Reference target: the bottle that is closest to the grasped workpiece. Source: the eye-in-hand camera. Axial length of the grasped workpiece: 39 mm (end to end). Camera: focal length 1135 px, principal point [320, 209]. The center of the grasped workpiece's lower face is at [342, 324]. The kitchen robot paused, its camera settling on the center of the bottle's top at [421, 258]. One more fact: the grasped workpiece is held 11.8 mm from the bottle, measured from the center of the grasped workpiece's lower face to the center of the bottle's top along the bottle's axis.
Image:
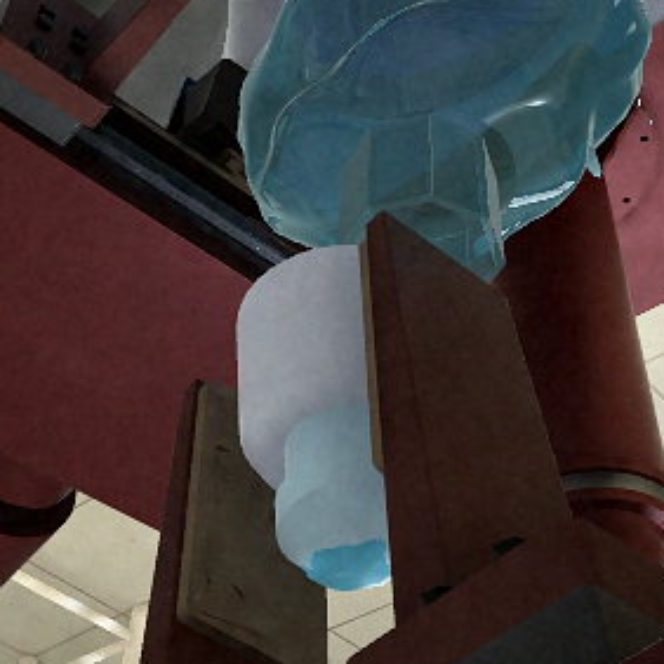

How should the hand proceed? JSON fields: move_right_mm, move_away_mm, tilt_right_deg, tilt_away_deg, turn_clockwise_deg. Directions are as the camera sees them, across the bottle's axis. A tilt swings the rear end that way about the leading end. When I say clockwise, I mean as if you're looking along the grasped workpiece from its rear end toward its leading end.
{"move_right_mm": 11.6, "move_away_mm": -2.7, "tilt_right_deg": -7, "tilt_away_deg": 2, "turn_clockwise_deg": 0}
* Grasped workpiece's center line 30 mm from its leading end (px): [361, 491]
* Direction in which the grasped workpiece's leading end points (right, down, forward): [-0.07, -0.63, 0.78]
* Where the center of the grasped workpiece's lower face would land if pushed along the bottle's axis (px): [345, 269]
